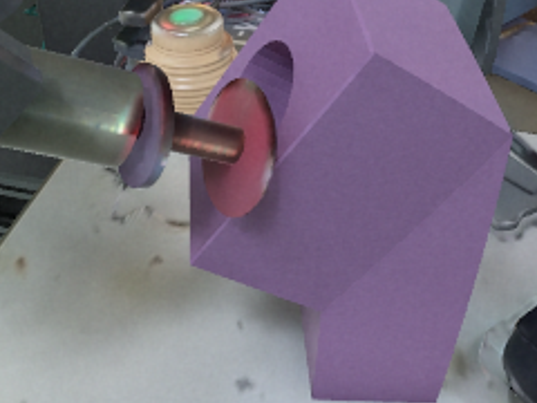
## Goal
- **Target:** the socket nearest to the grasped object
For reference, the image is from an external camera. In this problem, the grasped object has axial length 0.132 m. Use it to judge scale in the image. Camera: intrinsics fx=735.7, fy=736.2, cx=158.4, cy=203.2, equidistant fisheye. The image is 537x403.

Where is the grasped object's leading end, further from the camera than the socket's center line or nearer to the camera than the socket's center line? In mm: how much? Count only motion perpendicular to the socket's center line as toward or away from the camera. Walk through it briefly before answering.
Leading end at [244, 147], socket at [257, 99]
Gap along the axis ≈ 2.9 mm
Pushed straight in, it lands at [255, 152]
Its miss has a component of 19.5 px nearer to the camera
Scale that way ≈ 1.77 px/mm
Offset = 19.5 / 1.77 = 11.0 mm
Answer: 11.0 mm nearer
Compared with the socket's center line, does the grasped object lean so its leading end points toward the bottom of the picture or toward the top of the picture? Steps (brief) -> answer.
Leading end at [244, 147]
30 mm back along its center line: [115, 118]
If it were straight, that would be at [117, 93]
The difference has a component of 22.7 px toward the bottom of the picture
At about 5.0 px/mm, that's 22.7 / 5.0 = 4.5 mm
Its tail end leans asin(4.5 / 30) = 9° that way, so its leading end points toward the top of the picture
Answer: up
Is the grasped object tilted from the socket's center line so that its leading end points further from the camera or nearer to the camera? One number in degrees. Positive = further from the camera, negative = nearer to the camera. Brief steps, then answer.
If it were straight, the grasped object would be seen about 67° from end-on
It's seen about 60° from end-on
Its tail end leans 67 - 60 = 7° nearer to the camera, so its leading end points further from the camera
Answer: 7
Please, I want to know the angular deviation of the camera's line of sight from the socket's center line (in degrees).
68
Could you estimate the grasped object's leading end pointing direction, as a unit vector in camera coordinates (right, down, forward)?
[0.89, 0.16, 0.42]
